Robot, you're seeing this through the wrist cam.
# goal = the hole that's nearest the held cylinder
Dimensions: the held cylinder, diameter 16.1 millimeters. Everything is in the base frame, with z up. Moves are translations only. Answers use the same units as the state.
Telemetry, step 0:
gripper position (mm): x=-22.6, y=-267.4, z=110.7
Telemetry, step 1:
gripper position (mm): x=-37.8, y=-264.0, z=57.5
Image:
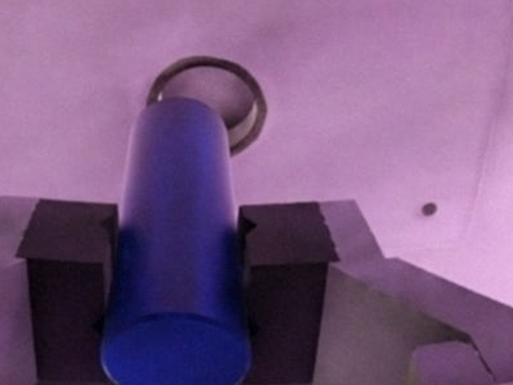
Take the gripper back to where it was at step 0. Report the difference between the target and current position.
x=15.2, y=-3.4, z=53.2
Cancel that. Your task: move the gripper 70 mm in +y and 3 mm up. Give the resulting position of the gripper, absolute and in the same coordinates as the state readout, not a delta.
x=-37.8, y=-194.0, z=60.5
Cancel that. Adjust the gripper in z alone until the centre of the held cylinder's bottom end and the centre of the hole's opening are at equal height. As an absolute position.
x=-37.8, y=-264.0, z=42.5
